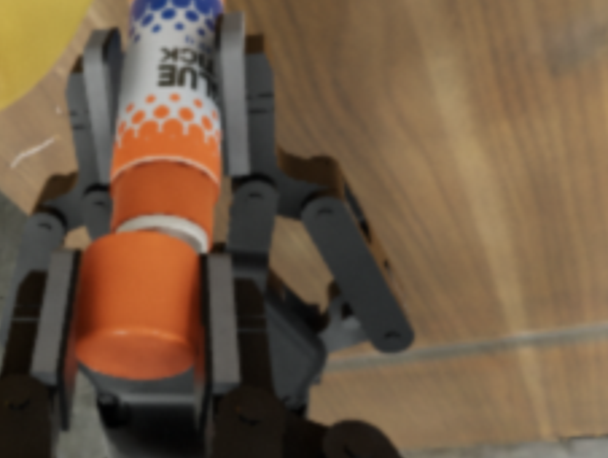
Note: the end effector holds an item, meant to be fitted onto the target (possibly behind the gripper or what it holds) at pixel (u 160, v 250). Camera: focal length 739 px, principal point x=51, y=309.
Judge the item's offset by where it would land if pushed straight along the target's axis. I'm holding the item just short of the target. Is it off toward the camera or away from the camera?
It's off toward the camera.

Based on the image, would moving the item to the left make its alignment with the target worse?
Yes
